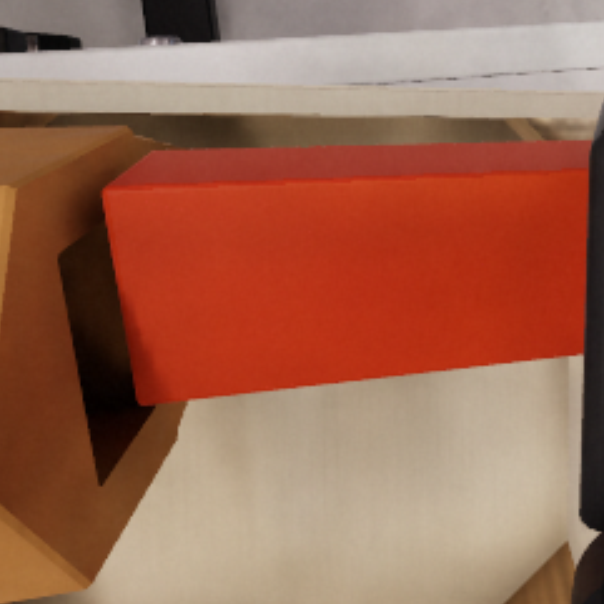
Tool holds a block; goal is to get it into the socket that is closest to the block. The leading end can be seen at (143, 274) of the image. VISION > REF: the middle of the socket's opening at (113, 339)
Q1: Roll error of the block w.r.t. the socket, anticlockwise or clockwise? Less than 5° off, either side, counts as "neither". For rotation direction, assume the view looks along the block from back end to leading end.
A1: neither
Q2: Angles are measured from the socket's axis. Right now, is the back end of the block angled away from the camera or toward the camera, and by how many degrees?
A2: Away from the camera, 2 degrees
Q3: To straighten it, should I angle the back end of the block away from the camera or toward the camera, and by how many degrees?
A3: Toward the camera, 2 degrees
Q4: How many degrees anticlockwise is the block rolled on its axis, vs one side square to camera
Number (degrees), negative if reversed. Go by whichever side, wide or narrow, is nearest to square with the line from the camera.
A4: +23
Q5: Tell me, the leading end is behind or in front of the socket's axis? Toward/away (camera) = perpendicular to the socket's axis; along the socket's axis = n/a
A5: in front
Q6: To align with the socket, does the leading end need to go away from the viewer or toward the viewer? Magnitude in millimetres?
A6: away, 1.9 mm
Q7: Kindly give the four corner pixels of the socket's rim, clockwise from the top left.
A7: (56, 254), (126, 203), (157, 404), (99, 489)
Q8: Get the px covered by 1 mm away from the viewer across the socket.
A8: 3.8
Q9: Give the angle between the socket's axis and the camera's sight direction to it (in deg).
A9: 69°
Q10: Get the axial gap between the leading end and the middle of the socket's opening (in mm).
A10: 3.6 mm
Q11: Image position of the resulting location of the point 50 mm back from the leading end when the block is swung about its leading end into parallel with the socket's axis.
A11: (553, 247)
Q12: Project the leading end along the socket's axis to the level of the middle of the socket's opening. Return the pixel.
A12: (108, 276)
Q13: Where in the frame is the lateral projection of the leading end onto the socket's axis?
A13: (147, 336)
